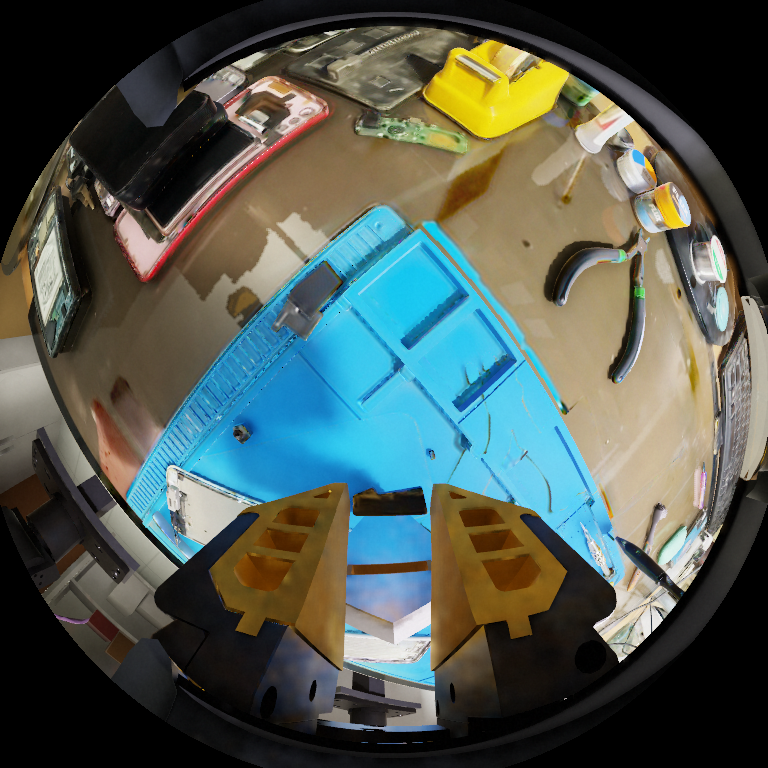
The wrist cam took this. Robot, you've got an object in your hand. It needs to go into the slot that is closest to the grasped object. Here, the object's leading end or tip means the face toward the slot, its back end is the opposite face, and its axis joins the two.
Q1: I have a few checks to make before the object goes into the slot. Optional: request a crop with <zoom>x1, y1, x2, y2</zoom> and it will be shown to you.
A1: <zoom>330, 410, 500, 580</zoom>
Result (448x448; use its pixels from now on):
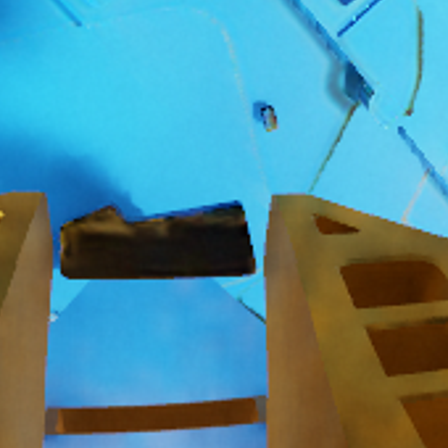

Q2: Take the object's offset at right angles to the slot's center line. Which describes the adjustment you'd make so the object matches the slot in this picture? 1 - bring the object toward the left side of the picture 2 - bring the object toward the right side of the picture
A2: 1

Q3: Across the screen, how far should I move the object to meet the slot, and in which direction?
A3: 1 mm to the left

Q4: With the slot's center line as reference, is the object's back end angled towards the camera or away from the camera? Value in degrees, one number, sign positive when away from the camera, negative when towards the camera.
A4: 8

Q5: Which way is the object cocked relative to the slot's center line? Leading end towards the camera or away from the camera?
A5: Towards

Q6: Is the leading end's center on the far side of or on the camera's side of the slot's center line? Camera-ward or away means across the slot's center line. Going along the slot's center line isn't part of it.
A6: Far side

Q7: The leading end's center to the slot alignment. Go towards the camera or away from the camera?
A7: Towards

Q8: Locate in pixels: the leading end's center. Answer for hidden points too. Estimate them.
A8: [158, 276]

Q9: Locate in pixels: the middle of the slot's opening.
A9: [157, 417]

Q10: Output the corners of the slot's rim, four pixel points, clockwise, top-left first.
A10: [58, 408], [254, 397], [260, 421], [56, 433]

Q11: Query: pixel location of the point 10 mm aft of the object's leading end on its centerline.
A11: [157, 212]

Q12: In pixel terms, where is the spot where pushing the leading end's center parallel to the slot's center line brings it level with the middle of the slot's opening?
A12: [164, 394]
